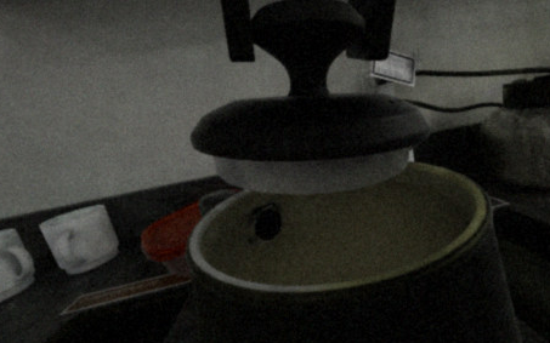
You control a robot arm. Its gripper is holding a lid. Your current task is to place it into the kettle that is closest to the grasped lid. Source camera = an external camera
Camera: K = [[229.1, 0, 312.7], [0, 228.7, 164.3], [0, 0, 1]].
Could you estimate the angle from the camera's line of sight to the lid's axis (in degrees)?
74
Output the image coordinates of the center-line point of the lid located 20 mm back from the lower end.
(309, 103)
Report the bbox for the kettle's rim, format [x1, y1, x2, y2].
[198, 161, 475, 284]
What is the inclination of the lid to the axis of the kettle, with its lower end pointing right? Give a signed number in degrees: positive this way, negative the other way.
-8
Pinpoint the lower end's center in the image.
(311, 156)
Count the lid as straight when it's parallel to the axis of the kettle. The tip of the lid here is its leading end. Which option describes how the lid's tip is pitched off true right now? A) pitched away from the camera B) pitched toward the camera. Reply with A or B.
A
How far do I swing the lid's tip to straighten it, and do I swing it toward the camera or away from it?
5°, toward the camera
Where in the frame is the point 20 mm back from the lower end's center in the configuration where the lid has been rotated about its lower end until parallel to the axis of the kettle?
(302, 104)
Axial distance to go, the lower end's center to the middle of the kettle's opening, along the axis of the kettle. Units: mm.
9.1 mm
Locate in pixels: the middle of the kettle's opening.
(328, 193)
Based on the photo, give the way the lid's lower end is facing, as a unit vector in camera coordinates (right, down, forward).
[0.04, 0.95, 0.31]
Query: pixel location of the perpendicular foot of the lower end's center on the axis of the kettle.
(323, 166)
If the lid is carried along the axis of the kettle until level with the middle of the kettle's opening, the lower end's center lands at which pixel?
(316, 178)
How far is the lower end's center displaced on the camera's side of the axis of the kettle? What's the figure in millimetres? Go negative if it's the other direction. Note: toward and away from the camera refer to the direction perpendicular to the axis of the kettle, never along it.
-19.2
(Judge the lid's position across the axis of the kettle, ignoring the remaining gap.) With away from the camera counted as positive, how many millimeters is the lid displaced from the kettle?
19.2 mm
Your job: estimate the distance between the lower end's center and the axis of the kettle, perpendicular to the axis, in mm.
19.4
